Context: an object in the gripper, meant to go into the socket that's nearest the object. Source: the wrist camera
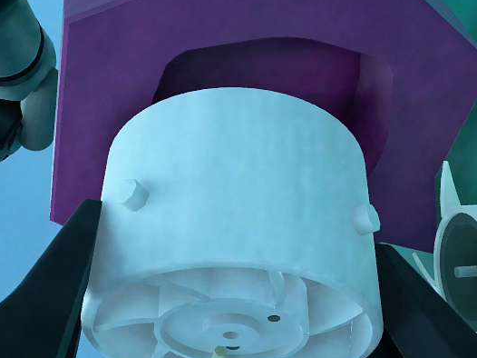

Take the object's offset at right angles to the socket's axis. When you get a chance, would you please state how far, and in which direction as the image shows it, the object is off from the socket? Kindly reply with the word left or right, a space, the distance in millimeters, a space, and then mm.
left 7.4 mm

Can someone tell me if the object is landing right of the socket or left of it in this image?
It's landing left of it.

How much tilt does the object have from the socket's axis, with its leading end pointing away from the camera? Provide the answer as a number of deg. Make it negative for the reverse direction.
-8

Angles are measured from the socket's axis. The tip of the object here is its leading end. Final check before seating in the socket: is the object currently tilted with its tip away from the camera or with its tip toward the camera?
It is tilted with its tip 8° toward the camera.

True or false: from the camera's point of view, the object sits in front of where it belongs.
True

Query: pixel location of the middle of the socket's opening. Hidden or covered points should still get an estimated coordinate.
(265, 147)

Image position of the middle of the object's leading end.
(235, 177)

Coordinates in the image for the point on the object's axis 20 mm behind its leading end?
(233, 266)

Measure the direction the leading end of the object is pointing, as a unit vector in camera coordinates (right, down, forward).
[0.03, -0.78, 0.62]

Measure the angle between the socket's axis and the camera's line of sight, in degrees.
42

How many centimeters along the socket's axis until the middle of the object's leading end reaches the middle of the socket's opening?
0.81 cm

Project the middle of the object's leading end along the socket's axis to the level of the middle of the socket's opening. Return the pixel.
(229, 150)

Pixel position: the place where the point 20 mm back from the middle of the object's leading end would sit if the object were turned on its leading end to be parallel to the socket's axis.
(253, 254)
